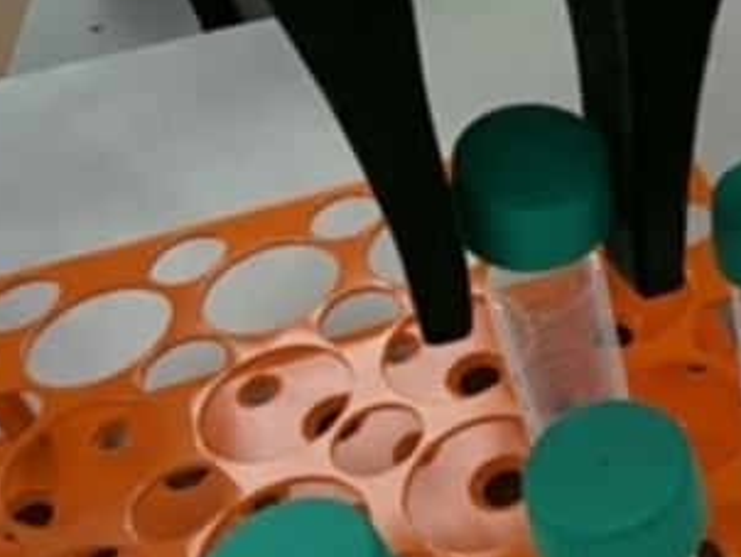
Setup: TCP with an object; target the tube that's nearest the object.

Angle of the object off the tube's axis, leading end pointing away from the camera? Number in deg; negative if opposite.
10

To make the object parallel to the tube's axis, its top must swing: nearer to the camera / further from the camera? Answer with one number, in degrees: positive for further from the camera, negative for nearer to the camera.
10
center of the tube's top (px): (543, 276)
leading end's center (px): (532, 212)

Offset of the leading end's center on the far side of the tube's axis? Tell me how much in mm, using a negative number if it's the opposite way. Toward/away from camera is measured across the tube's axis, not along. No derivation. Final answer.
2.6

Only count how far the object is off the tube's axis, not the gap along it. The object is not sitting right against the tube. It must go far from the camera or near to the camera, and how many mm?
Near to the camera, by 2.6 mm.

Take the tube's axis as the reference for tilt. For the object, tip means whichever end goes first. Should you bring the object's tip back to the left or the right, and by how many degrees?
The right, 8°

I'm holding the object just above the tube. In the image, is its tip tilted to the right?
No
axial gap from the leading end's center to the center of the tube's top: 9.5 mm
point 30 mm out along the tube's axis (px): (497, 98)
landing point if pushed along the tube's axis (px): (545, 263)
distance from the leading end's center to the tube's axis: 2.7 mm
